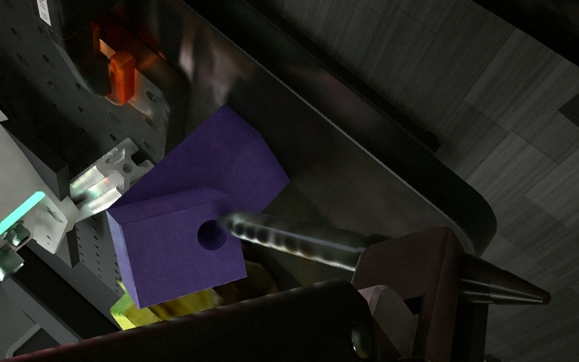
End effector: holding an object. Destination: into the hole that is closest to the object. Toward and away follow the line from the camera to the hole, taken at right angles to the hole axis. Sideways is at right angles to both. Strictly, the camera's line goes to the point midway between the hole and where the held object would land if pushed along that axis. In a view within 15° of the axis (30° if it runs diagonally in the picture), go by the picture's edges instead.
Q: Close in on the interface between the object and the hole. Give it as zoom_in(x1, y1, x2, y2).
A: zoom_in(170, 180, 270, 280)
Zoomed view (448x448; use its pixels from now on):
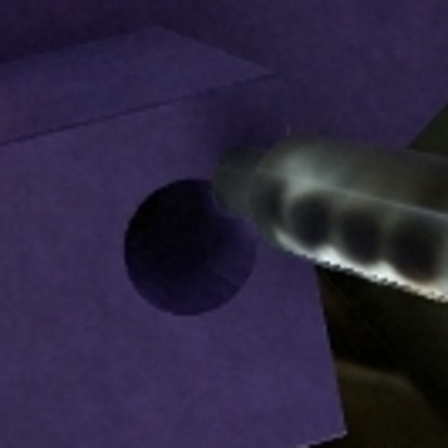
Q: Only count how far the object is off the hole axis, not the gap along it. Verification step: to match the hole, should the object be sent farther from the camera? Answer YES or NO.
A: NO
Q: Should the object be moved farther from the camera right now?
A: No
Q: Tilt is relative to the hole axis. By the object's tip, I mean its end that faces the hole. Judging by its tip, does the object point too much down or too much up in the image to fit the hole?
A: down
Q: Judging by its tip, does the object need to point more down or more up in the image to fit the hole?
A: up
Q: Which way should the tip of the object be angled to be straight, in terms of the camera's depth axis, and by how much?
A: Away from the camera, 3°
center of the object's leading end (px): (245, 180)
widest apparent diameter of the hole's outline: 141 px
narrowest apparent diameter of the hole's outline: 131 px
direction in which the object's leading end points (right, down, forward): [-0.47, -0.04, 0.88]
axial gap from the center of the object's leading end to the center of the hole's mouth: 1.6 mm
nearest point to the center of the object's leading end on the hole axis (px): (196, 250)
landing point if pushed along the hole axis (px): (239, 177)
